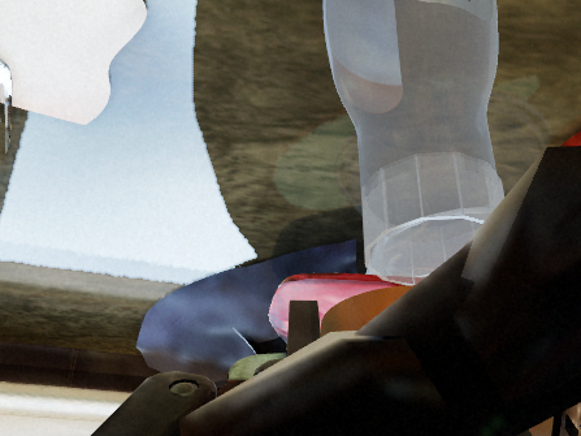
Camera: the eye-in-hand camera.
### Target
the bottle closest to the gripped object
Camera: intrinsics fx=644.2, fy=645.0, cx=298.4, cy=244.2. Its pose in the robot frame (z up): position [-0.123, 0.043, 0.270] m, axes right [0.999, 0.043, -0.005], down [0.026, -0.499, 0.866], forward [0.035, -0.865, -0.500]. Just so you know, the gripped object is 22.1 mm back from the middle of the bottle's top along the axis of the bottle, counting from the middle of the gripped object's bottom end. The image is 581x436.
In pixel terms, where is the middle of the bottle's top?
(437, 254)
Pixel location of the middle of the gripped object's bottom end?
(408, 323)
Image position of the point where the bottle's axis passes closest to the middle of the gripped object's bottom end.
(445, 327)
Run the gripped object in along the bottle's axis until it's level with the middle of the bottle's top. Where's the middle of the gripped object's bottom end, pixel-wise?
(401, 249)
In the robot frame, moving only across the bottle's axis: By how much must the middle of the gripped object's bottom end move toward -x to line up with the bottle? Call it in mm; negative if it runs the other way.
-10.4
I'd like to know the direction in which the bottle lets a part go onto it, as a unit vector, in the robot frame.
[0.00, 0.00, -1.00]
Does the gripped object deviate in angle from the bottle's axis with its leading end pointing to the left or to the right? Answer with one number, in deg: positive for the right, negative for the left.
0
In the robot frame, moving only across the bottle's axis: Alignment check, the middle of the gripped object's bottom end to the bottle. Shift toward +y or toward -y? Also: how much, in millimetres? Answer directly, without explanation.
-y, 2.4 mm
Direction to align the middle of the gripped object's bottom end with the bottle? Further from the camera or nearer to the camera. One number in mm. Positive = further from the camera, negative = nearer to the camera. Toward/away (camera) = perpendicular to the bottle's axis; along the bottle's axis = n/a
4.9
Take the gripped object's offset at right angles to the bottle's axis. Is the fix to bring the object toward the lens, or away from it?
Away from the lens, 4.9 mm.
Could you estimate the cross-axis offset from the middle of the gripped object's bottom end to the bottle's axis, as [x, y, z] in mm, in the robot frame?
[10.4, -2.4, 0.0]
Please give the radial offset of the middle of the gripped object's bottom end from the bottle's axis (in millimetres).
10.6 mm
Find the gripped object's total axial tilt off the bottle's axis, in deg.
0°
